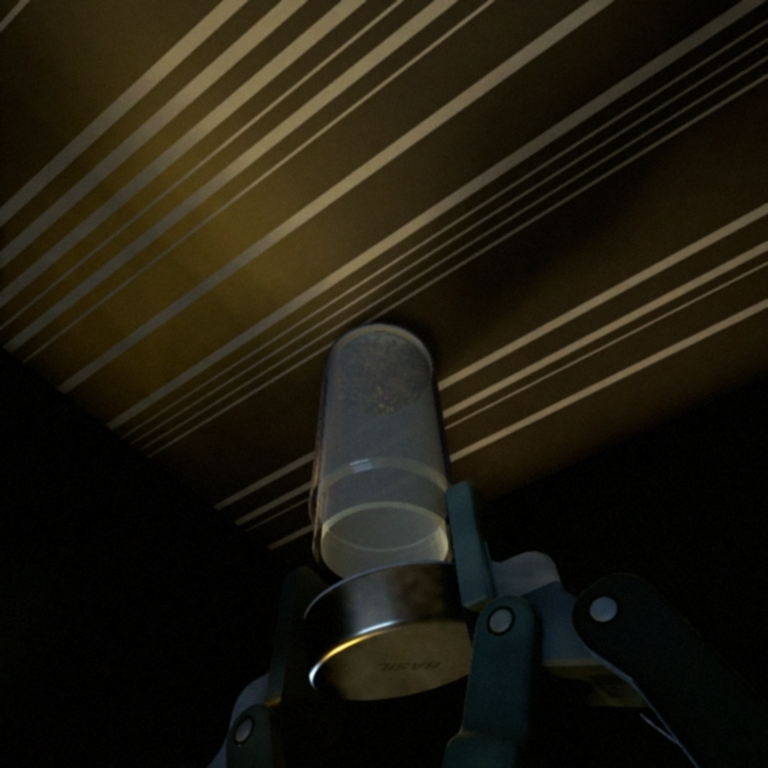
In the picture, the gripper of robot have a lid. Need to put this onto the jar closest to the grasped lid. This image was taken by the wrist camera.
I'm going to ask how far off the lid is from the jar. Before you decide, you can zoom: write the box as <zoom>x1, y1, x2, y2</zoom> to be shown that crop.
<zoom>210, 360, 600, 750</zoom>
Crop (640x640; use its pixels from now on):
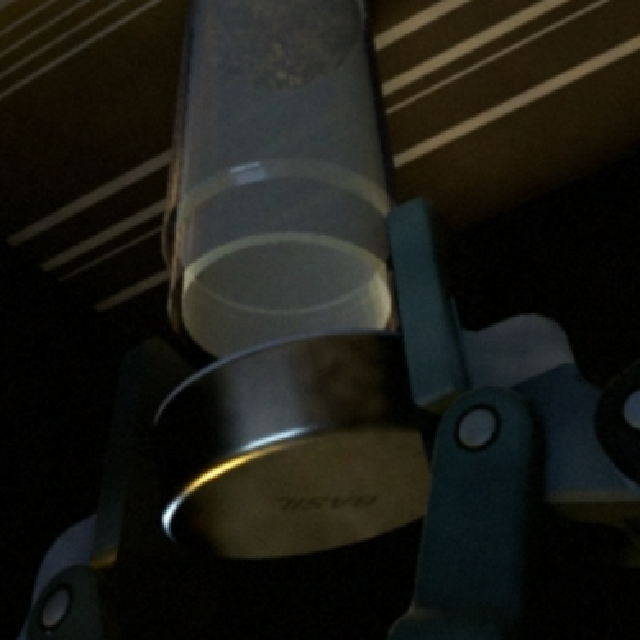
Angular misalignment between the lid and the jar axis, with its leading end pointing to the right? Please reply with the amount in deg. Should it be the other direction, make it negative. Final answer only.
-9
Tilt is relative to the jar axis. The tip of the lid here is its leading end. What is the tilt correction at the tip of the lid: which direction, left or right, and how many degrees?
Right, 9°
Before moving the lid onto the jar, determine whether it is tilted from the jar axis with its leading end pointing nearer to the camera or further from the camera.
nearer
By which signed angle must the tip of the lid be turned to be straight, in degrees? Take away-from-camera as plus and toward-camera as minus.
+8°
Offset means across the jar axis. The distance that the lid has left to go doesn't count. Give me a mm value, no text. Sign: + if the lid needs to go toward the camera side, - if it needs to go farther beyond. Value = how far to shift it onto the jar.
-4.9
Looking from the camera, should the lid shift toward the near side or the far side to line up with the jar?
Far side
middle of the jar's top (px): [284, 255]
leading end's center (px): [305, 405]
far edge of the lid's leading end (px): [303, 463]
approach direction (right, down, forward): [-0.02, -0.60, 0.80]
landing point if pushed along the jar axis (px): [297, 235]
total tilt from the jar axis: 12 degrees
